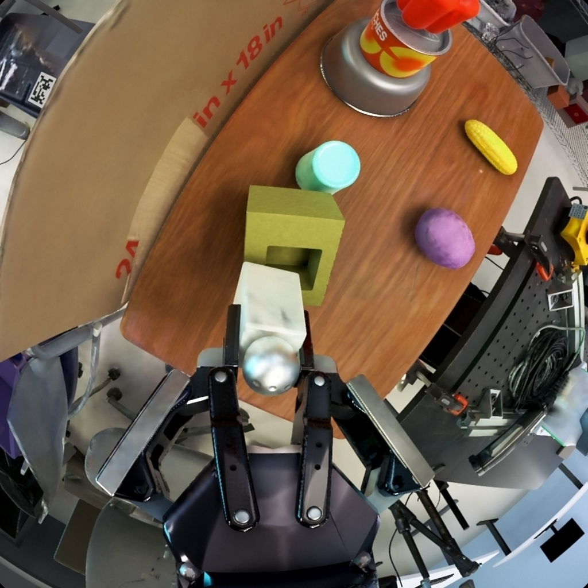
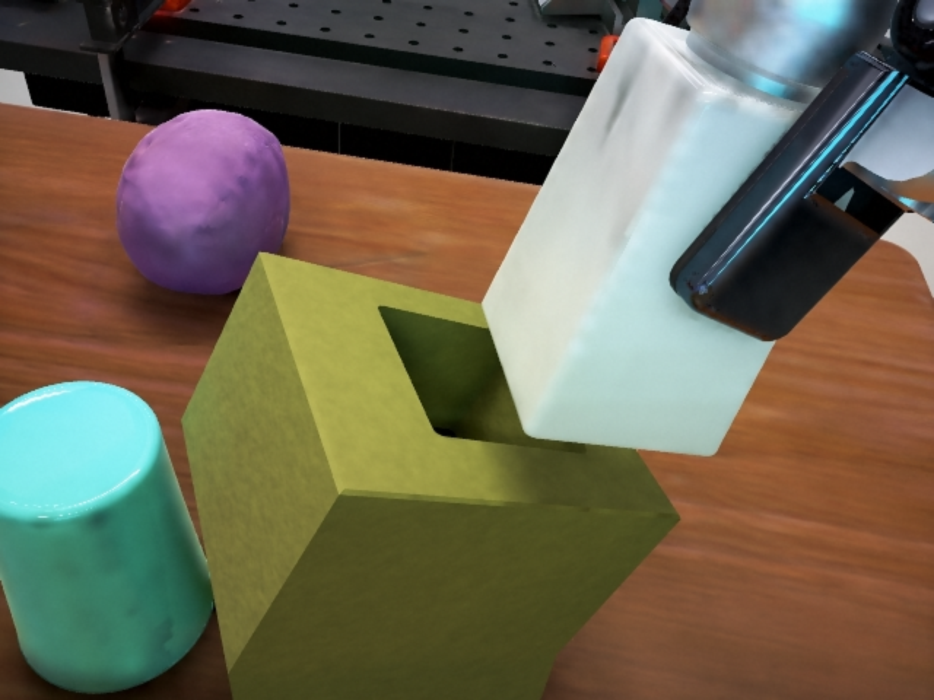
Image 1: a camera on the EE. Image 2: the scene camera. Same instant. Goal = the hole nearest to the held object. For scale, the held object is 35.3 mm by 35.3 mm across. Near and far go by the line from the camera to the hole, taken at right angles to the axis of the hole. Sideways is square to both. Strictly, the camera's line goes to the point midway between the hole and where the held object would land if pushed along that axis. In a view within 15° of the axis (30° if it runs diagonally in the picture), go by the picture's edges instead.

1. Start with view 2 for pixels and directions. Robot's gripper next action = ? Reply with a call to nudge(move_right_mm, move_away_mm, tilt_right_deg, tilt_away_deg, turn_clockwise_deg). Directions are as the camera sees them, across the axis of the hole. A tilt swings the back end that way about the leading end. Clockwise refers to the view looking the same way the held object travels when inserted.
nudge(-16.4, 9.2, 8, 8, -11)
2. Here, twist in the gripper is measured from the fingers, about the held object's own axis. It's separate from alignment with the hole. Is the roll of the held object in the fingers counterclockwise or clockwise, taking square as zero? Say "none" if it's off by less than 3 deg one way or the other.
Clockwise
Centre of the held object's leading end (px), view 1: (264, 291)
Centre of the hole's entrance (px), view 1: (291, 269)
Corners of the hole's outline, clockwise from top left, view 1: (267, 245), (322, 249), (312, 290), (262, 288)
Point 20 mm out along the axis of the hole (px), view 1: (294, 289)
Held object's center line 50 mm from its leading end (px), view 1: (268, 343)
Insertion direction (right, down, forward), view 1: [-0.09, -0.67, 0.73]
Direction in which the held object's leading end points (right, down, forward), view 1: [-0.12, -0.52, 0.85]
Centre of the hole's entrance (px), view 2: (481, 378)
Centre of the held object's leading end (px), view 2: (591, 378)
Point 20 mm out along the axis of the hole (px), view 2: (534, 299)
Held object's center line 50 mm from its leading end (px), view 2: (729, 116)
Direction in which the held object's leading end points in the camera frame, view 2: [-0.31, 0.76, 0.56]
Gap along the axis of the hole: 18 mm
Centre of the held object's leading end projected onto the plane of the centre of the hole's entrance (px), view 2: (538, 448)
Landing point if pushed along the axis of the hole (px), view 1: (264, 273)
